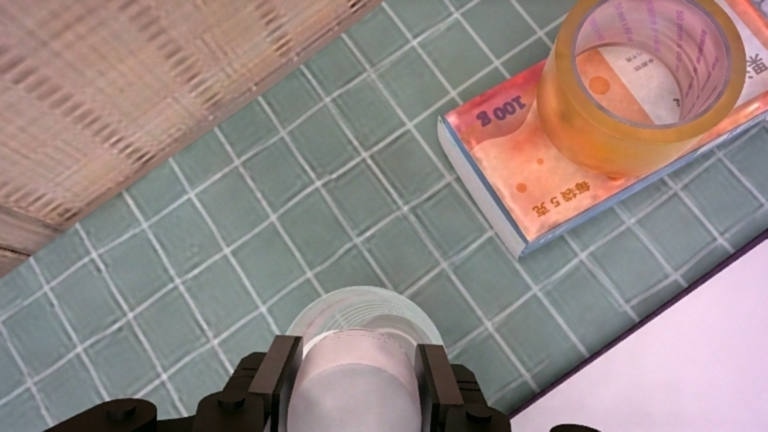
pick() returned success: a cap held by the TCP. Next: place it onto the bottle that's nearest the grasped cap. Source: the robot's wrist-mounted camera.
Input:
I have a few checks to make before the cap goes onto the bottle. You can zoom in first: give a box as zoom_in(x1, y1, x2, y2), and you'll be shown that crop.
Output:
zoom_in(260, 212, 480, 432)
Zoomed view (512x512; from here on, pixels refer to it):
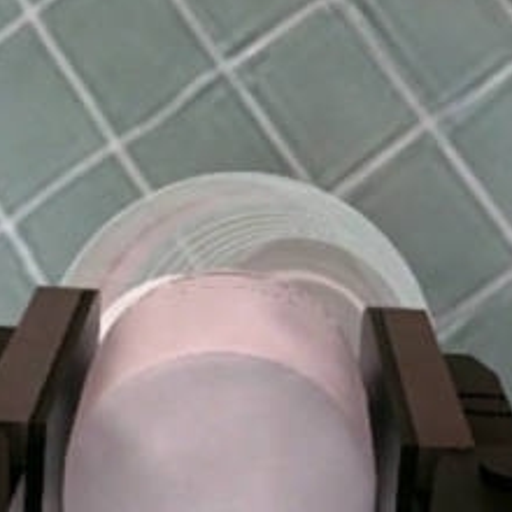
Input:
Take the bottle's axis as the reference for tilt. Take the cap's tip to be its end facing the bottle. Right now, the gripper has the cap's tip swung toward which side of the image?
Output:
Left
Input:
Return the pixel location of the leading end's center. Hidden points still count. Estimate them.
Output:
(225, 398)
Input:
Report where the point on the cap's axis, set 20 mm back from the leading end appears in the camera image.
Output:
(219, 492)
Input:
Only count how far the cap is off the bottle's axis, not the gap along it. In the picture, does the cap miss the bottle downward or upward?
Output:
It misses downward in the picture.
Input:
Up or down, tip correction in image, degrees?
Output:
Down 24°
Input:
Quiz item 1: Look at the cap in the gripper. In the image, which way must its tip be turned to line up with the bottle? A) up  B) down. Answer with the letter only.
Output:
B
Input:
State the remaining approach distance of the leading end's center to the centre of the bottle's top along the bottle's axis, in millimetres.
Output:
Hard to tell from nearly end-on: about 0 to 12 mm. A look from the side would help.
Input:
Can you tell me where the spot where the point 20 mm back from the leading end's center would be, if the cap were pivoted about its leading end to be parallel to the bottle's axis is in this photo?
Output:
(202, 406)
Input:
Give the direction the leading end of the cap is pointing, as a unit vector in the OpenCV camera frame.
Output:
[-0.02, -0.18, 0.98]
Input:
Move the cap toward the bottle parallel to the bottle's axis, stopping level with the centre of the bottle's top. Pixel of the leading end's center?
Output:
(232, 395)
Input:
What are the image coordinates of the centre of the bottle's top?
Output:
(184, 387)
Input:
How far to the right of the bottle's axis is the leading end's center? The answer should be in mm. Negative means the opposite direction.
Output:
6
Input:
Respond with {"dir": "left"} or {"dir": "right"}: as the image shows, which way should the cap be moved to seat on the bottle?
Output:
{"dir": "left"}
